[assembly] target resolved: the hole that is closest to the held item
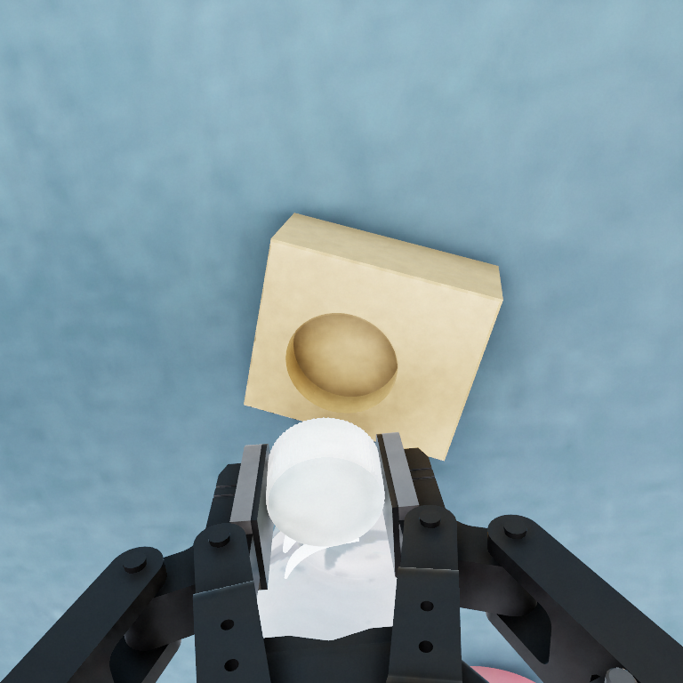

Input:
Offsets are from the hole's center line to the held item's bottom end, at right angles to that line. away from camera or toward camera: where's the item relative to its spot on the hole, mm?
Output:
away from camera, 15 mm
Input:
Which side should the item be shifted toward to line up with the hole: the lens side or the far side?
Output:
the lens side
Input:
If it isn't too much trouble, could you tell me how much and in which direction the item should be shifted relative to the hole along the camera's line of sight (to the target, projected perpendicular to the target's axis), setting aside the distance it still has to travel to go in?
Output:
15 mm toward the camera
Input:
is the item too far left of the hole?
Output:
no
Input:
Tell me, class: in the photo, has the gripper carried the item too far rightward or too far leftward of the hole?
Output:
It has carried it too far rightward.
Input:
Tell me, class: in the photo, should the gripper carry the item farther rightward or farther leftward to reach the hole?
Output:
It should carry it farther leftward.
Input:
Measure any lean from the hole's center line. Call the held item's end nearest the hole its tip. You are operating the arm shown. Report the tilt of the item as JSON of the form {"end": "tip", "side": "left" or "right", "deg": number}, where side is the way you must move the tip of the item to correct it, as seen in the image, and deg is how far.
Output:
{"end": "tip", "side": "right", "deg": 12.1}
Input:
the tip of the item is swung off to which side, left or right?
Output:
left
